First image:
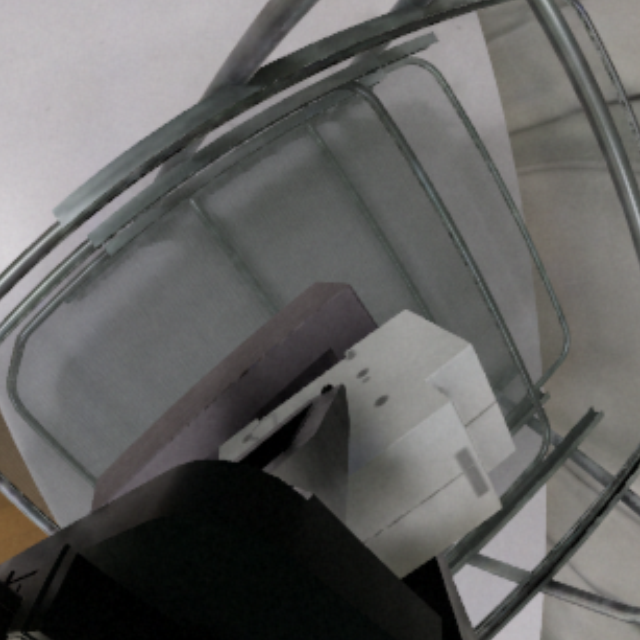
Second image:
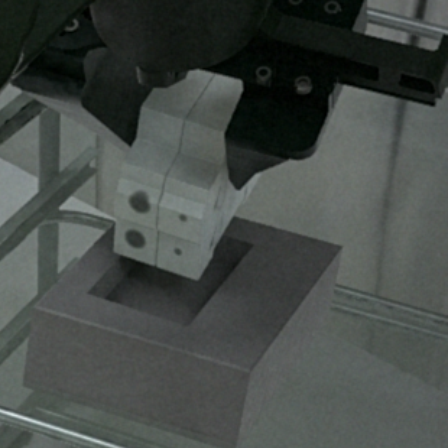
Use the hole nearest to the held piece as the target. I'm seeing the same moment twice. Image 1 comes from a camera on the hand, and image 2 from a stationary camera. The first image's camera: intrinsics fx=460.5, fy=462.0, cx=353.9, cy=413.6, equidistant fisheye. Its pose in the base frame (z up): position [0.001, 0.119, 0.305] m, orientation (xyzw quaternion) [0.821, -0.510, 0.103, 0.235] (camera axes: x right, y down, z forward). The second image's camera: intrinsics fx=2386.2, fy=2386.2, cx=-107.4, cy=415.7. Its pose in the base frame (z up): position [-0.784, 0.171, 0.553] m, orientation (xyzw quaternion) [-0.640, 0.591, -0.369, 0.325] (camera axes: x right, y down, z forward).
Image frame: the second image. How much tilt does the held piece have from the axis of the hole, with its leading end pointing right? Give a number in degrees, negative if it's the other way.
+4

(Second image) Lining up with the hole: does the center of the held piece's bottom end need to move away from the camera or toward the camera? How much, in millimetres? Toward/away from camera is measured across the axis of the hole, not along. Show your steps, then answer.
The second image: leading end at (189, 212), hole at (172, 268)
The first image: leading end at (337, 419), hole at (276, 469)
Let g be the gap along the axis, d the offset away from the second image's camera, and s the offset to the right in the second image
s ≈ 2.4 mm
In the second image it looks 20.7 mm out along the axis: 0.89 g + 0.45 d = 20.7
In the first image it looks 23.3 mm across the axis (right is positive): 0.91 d + 0.41 s = 23.3
Solving: g = 10.9 mm, d = 24.5 mm
Answer: 24.5 mm toward

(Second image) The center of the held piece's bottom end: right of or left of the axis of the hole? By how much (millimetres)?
2.4 mm right

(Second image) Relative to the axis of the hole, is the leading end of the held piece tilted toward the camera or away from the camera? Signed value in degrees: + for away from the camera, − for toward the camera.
+14

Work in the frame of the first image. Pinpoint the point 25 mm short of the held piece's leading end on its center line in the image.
(356, 464)

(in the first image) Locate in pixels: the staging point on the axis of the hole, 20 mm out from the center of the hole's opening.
(294, 496)

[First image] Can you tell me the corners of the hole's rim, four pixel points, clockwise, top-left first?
(151, 509), (330, 347), (391, 430), (231, 575)

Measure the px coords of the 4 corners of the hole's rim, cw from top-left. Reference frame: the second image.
(158, 214), (256, 242), (188, 326), (84, 295)

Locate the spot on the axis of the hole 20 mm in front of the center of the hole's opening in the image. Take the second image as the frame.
(181, 217)

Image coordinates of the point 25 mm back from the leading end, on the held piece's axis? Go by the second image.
(194, 156)

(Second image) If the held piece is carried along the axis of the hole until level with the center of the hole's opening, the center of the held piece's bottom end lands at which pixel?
(184, 239)

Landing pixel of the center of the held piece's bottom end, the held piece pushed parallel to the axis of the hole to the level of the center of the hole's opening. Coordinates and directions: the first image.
(325, 409)

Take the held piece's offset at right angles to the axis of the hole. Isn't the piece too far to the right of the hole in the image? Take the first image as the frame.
Yes

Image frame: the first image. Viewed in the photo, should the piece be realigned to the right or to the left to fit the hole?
Left
